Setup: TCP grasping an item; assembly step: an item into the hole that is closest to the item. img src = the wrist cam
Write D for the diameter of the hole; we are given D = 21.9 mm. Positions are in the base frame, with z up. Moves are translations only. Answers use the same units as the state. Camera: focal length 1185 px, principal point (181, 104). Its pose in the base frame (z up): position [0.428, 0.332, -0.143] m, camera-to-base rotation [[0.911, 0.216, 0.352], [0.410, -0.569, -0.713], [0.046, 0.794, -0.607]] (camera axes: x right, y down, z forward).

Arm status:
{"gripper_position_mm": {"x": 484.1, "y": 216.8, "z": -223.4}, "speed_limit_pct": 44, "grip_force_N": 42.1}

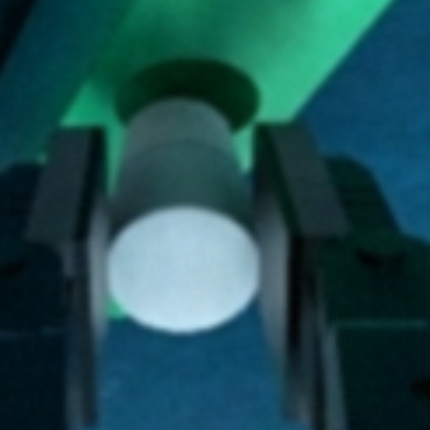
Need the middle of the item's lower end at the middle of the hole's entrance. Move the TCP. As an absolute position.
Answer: {"x": 484.2, "y": 220.6, "z": -228.3}
